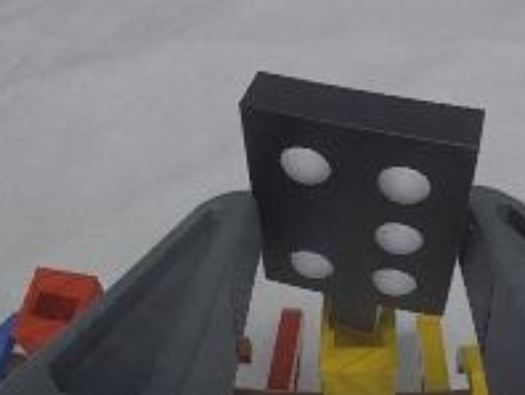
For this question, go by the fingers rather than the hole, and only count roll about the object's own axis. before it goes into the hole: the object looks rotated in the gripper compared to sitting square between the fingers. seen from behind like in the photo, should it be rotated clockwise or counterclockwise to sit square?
counterclockwise
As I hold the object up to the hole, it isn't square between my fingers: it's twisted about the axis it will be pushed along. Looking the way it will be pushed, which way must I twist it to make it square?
Counterclockwise
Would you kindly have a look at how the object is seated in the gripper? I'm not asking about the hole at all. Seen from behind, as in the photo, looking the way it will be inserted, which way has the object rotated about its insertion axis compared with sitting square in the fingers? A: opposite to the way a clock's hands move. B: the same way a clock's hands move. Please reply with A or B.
B
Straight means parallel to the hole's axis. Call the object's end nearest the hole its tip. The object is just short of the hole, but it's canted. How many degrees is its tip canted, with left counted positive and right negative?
+2°
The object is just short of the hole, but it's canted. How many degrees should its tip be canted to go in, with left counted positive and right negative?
-2°
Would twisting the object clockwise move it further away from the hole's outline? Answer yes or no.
Yes
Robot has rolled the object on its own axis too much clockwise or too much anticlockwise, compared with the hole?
clockwise
